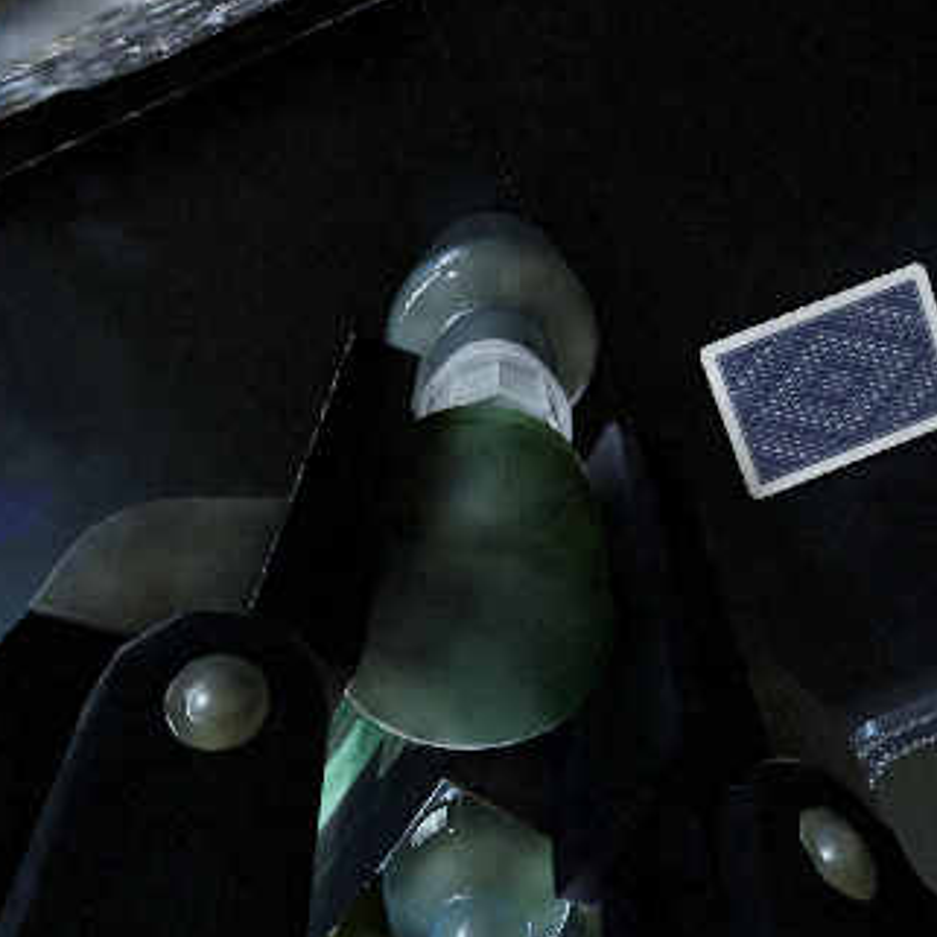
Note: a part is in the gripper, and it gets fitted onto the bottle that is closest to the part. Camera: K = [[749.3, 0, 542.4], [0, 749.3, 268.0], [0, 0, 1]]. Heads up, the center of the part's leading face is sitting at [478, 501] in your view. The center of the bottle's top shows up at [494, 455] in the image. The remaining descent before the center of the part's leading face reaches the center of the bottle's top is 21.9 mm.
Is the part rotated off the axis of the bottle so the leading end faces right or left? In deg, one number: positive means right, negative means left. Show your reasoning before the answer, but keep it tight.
Leading end at [478, 501]
20 mm back along its center line: [472, 652]
If it were straight, that would be at [474, 607]
The difference has a component of 2.0 px left
At about 11.84 px/mm, that's 2.0 / 11.84 = 0.2 mm
Its back end leans asin(0.2 / 20) = 1° that way, so its leading end points right
So: 1
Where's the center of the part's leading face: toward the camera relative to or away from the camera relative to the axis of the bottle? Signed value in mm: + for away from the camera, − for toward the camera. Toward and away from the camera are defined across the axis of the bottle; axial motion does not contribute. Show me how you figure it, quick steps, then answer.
Leading end at [478, 501], bottle at [494, 455]
Gap along the axis ≈ 21.9 mm
Pushed straight on, it lands at [481, 431]
Its miss has a component of 23.7 px toward the camera
Scale that way ≈ 6.86 px/mm
Offset = 23.7 / 6.86 = 3.5 mm
So: -3.5
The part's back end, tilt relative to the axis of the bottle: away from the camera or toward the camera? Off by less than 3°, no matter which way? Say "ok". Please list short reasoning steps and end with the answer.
If it were straight, the part would be seen about 25° from end-on
It's seen about 38° from end-on
Its back end leans 38 - 25 = 13° away from the camera, so its leading end points toward the camera
So: away
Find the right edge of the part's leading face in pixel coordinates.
[591, 500]
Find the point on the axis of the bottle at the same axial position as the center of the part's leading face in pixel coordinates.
[495, 530]
